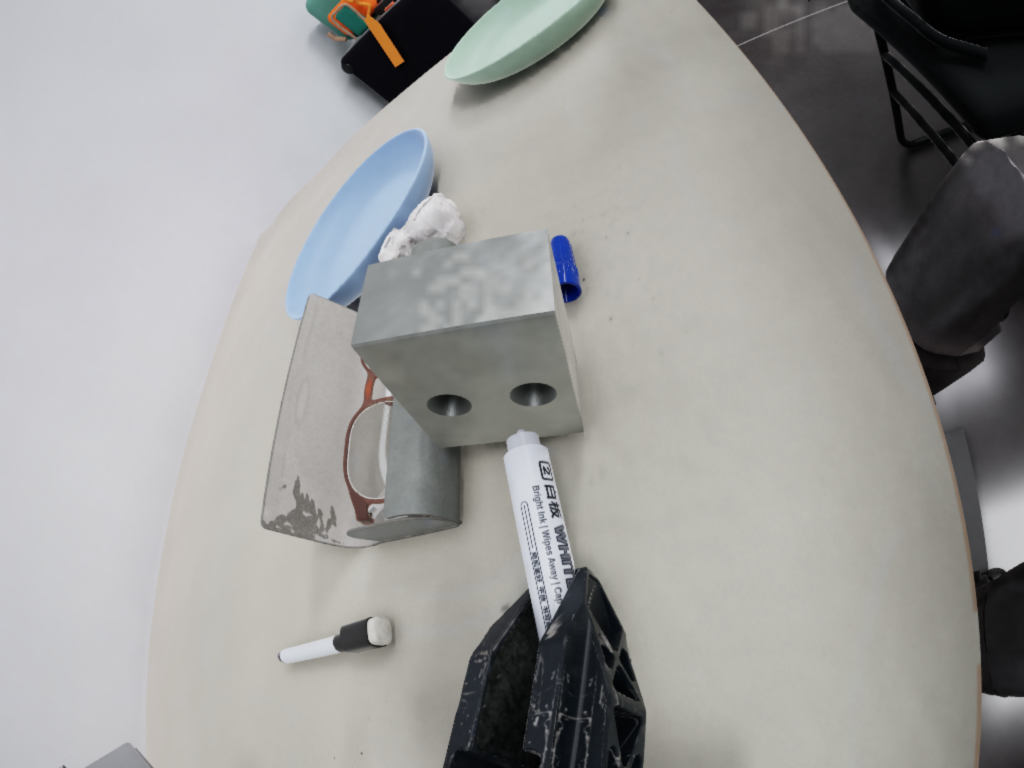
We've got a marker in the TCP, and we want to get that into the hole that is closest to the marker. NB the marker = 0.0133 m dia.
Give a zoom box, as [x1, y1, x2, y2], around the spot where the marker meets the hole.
[400, 330, 710, 640]
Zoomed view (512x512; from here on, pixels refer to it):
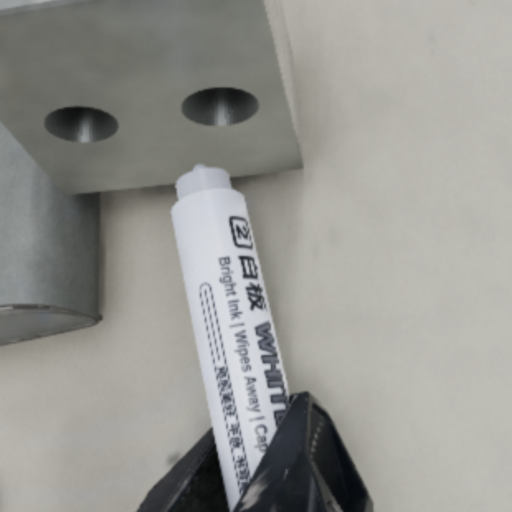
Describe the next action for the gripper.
Tilt the marker's tail end 9° to the left, pivoting on its leading end. Move the marker 4 mm to the right and 1 mm nearer to the camera. Then slide it straight in.
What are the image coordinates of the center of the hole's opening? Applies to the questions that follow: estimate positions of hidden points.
(220, 107)
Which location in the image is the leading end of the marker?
(198, 164)
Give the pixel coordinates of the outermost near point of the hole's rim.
(219, 87)
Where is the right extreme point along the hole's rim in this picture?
(259, 106)
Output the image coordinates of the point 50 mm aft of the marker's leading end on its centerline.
(255, 433)
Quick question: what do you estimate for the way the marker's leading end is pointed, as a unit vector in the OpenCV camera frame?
[-0.18, -0.84, 0.52]
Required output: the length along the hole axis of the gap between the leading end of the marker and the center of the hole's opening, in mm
12 mm
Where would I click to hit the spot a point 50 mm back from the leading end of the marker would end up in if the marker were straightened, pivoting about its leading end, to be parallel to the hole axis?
(206, 439)
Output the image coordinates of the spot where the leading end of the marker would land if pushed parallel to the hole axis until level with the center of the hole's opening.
(197, 110)
